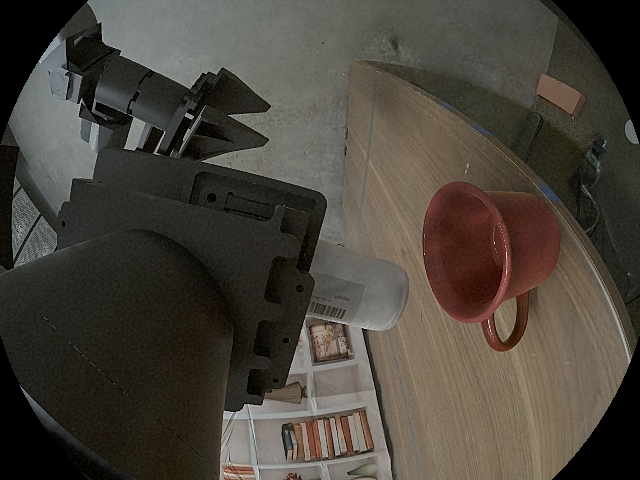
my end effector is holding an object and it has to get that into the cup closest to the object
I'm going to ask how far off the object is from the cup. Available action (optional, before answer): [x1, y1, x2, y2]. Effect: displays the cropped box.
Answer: [290, 130, 570, 410]
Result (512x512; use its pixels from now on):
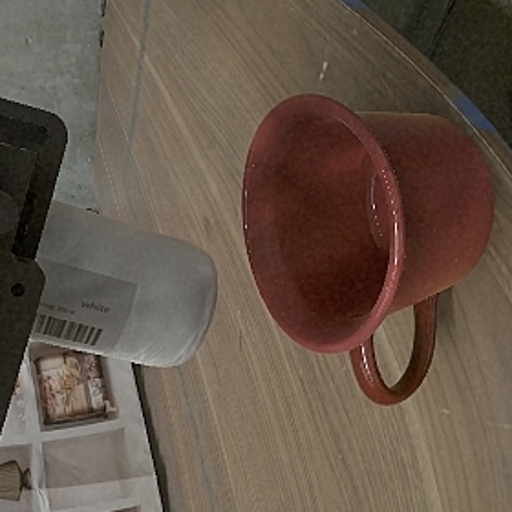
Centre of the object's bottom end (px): (195,309)
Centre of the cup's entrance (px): (302,226)
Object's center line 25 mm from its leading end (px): (135,294)
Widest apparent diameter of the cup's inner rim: 241 px
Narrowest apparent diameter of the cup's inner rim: 142 px
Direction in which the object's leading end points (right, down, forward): [0.96, 0.28, 0.00]
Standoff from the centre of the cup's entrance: 36.2 mm
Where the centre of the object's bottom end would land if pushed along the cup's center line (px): (273,293)
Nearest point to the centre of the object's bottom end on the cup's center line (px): (216,241)
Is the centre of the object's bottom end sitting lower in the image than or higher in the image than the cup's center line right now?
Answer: Lower
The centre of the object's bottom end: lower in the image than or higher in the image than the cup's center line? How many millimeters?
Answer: 22.8 mm lower
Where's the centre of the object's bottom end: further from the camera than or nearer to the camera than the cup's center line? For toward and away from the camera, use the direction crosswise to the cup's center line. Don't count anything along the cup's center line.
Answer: Further
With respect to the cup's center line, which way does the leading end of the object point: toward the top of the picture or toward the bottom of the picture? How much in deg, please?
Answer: 23° down
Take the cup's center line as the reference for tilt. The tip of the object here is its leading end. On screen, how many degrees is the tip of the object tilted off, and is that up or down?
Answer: 23°, down
